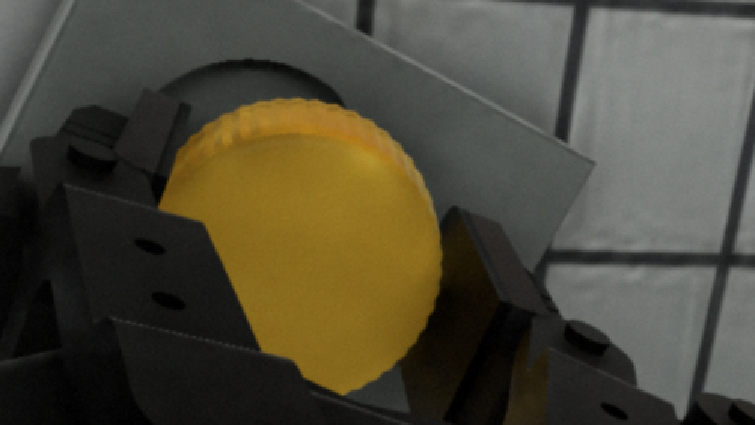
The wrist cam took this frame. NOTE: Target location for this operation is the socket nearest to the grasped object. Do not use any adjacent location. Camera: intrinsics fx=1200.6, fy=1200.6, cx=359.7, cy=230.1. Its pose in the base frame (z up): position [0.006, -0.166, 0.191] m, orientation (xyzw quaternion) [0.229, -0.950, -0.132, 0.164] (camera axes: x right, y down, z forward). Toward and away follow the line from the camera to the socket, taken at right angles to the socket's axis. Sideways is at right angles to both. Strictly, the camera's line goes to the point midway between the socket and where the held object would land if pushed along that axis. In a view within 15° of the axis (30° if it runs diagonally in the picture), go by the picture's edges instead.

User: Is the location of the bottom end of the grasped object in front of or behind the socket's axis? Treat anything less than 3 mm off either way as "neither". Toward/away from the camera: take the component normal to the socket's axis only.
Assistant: neither
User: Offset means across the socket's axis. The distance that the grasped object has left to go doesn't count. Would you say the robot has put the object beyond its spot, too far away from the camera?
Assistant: Yes
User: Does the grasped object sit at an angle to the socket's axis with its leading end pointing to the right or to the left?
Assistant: Right
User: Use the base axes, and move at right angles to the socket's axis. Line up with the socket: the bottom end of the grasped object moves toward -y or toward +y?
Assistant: +y
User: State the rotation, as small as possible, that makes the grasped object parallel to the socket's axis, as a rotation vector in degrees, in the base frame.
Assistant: [5, -9, 0]
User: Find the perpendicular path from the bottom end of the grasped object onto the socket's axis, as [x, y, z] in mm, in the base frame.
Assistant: [3.2, 1.2, 0.0]
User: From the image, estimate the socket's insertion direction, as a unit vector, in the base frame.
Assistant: [0.00, 0.00, -1.00]
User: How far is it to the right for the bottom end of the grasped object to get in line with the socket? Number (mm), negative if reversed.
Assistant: -2.8
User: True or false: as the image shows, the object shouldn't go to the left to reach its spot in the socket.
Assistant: False
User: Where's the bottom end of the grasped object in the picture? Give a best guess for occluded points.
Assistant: [292, 237]
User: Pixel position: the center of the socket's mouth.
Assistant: [245, 195]
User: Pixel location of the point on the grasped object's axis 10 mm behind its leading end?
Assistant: [293, 263]
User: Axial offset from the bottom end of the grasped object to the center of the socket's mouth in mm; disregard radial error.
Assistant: 18.9 mm
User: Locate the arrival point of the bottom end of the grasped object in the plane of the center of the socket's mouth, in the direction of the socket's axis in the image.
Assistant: [267, 196]
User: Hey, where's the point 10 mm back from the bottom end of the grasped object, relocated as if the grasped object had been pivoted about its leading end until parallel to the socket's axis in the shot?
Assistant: [307, 263]
